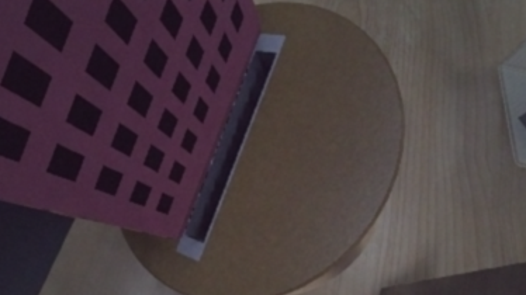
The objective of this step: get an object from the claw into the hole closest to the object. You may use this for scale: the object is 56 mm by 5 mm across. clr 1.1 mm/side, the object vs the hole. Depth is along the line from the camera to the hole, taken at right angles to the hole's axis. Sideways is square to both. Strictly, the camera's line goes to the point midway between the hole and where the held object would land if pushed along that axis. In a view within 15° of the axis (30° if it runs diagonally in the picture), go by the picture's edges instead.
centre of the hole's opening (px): [230, 145]
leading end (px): [215, 134]
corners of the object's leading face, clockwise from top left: [247, 32], [262, 33], [183, 238], [170, 233]
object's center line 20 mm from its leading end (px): [164, 79]
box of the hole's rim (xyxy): [184, 50, 277, 243]
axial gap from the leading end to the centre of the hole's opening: 10.3 mm
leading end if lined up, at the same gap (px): [212, 126]
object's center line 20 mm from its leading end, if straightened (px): [162, 78]
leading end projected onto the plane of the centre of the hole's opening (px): [233, 152]
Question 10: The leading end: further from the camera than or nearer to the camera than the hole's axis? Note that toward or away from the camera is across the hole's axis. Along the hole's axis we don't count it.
nearer
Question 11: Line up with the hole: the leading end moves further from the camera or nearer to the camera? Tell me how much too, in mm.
2.5 mm further
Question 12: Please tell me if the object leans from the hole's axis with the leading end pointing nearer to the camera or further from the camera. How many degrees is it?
1° further
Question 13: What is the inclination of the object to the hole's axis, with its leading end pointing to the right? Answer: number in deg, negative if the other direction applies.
0
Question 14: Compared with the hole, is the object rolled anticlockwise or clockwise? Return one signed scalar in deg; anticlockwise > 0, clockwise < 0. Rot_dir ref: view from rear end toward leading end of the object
0
